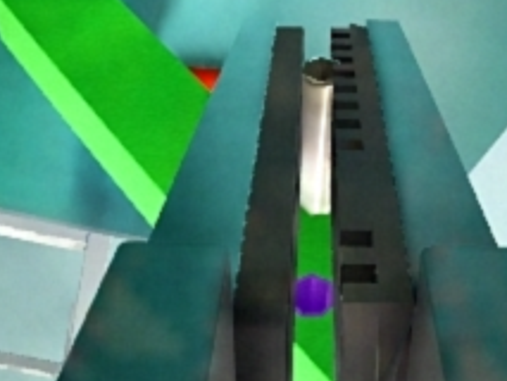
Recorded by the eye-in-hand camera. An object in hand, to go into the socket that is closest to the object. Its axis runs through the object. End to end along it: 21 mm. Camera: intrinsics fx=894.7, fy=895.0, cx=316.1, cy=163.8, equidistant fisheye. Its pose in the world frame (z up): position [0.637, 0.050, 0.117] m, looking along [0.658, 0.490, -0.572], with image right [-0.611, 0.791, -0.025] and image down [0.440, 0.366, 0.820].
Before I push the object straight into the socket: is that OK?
Not yet. Tilt the object's tail end 3° toward the camera, pivoting on its leading end. Move the object 4.7 mm toward the camera. Then slide it straight in.
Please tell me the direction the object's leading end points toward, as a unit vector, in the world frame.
[0.80, 0.60, 0.05]
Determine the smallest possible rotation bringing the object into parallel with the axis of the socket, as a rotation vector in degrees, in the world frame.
[-2, 2, 0]
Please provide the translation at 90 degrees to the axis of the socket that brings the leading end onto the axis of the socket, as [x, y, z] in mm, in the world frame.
[0.3, -0.4, 4.7]
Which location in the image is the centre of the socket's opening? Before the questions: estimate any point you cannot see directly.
[311, 295]
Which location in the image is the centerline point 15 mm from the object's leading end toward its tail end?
[320, 112]
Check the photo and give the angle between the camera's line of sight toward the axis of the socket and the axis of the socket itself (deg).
26°
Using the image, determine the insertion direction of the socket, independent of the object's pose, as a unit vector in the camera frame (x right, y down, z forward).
[-0.02, 0.57, 0.82]
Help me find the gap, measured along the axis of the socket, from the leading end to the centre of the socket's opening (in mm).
14.5 mm
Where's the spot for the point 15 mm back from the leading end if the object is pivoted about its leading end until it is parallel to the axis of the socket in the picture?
[321, 118]
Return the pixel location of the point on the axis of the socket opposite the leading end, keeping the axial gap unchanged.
[313, 236]
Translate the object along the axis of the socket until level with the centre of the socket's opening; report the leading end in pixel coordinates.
[316, 262]
